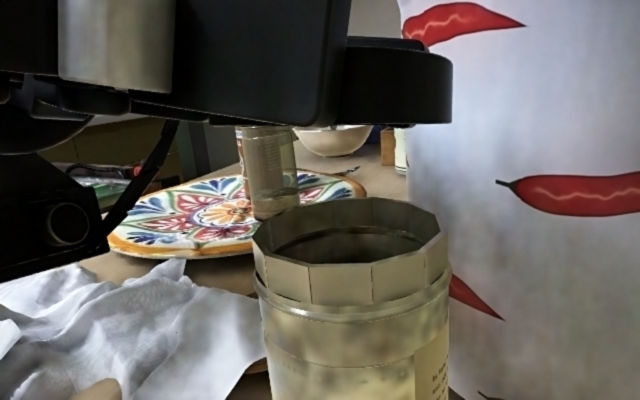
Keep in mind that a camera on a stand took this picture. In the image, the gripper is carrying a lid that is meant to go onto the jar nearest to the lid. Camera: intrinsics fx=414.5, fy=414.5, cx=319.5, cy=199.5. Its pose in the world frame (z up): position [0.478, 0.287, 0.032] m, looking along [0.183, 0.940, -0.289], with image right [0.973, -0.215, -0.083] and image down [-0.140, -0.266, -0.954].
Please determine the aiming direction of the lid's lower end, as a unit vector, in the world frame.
[-0.10, -0.10, -0.99]
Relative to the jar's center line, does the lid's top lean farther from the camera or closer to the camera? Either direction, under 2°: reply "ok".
Farther
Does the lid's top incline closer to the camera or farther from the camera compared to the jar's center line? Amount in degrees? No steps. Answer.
Farther, 7°
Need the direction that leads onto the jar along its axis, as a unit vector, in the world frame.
[0.00, 0.00, -1.00]
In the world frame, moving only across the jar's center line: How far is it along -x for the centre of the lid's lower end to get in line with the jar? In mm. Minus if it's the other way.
-2.3
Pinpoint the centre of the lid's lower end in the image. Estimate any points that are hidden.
[329, 125]
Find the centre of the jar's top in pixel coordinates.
[347, 225]
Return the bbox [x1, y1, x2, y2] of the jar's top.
[254, 197, 446, 267]
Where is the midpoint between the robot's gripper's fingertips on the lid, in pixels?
[401, 76]
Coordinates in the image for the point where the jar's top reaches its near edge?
[352, 267]
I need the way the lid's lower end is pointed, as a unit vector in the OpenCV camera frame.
[0.01, 0.99, 0.17]
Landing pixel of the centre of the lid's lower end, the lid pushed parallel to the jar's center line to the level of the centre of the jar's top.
[337, 225]
